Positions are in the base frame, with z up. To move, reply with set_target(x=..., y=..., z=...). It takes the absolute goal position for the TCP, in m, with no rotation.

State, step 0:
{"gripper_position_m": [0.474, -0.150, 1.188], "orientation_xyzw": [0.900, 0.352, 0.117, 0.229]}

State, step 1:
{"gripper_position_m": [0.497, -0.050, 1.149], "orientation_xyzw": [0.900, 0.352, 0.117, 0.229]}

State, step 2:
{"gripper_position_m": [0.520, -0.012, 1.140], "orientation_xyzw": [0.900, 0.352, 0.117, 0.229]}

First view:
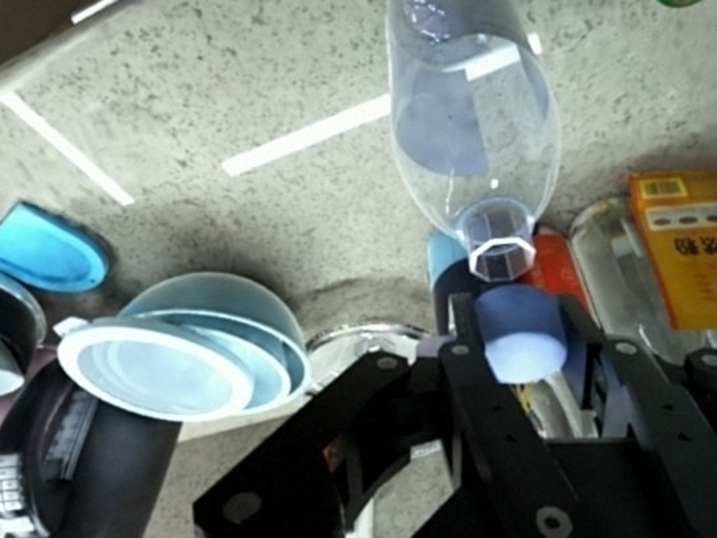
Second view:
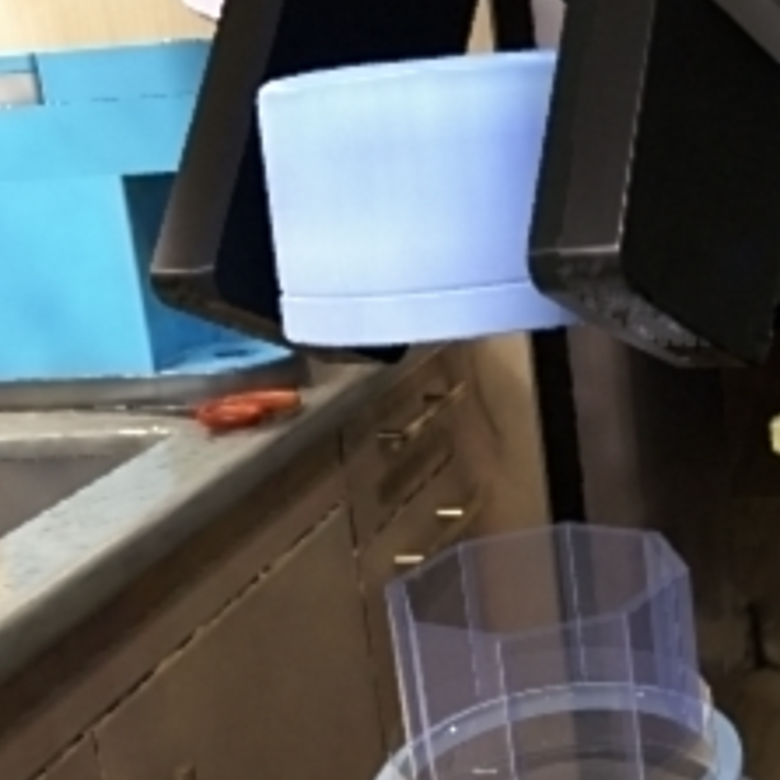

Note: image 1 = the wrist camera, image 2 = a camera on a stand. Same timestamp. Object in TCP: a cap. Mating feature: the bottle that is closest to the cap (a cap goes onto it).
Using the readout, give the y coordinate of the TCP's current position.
-0.012
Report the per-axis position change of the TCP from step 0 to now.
[0.046, 0.138, -0.048]
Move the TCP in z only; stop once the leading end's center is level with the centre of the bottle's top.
set_target(x=0.520, y=-0.012, z=1.118)
